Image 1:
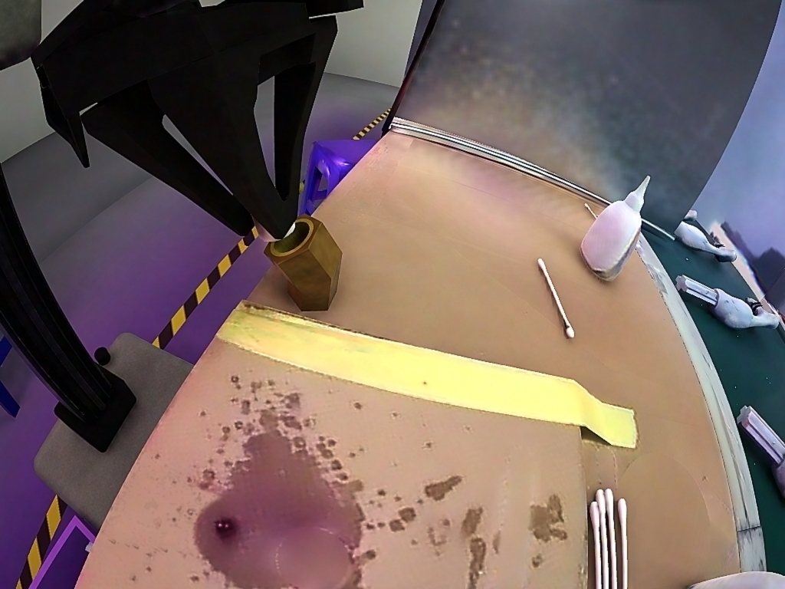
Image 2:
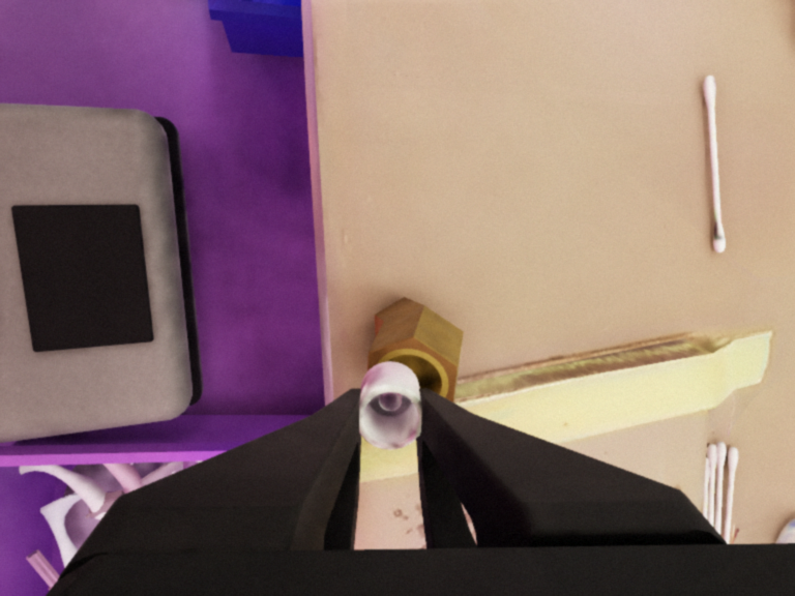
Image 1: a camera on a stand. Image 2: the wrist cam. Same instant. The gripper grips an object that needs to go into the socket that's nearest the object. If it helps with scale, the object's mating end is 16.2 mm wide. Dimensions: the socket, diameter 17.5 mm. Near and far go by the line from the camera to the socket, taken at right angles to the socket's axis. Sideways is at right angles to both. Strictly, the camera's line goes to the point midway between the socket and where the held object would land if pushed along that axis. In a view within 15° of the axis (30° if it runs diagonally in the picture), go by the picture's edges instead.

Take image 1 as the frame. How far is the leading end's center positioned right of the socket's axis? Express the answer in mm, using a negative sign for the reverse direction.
-3

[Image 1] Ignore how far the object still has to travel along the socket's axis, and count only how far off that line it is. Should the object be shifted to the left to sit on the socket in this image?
No

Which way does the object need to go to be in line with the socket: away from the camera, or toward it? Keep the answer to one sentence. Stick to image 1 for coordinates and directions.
It needs to go toward the camera.

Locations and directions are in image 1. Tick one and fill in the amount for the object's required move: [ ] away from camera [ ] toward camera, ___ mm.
Toward camera, 4 mm
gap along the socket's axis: 4 mm

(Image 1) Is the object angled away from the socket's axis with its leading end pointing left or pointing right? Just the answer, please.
left

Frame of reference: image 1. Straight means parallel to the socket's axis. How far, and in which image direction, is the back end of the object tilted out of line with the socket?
17° to the right
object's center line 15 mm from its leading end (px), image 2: (390, 413)
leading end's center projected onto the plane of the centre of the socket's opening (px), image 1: (282, 237)
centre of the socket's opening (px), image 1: (291, 236)
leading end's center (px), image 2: (390, 388)
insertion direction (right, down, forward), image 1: [0.33, 0.57, 0.75]
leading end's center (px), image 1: (277, 231)
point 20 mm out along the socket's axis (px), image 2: (395, 429)
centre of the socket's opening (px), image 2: (410, 381)
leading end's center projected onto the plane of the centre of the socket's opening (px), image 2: (393, 379)
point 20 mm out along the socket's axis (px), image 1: (265, 202)

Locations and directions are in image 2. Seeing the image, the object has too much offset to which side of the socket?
The left

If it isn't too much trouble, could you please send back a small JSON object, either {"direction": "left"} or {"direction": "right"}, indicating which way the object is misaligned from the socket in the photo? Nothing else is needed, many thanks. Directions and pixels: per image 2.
{"direction": "left"}
